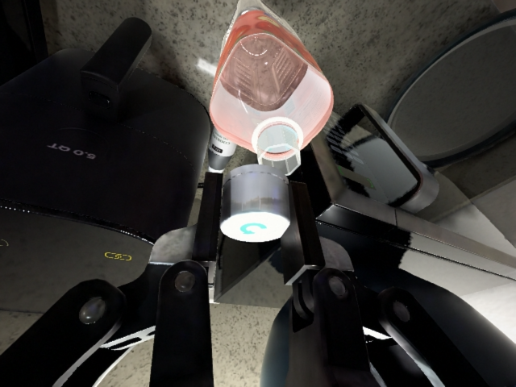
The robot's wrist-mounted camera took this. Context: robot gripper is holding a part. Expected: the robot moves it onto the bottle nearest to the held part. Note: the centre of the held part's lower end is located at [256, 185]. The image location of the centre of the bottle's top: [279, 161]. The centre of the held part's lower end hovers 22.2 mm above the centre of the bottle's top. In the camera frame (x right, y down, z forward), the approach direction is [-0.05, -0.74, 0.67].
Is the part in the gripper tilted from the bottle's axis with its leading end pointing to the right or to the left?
Right
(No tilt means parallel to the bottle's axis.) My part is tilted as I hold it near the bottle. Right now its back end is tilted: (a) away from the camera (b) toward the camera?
a
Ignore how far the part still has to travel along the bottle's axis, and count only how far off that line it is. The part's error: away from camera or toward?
Toward the camera.
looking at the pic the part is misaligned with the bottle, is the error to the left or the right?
to the left
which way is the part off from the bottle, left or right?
left
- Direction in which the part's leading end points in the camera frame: [-0.01, -0.83, 0.56]
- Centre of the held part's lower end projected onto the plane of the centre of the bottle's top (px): [254, 156]
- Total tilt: 8°
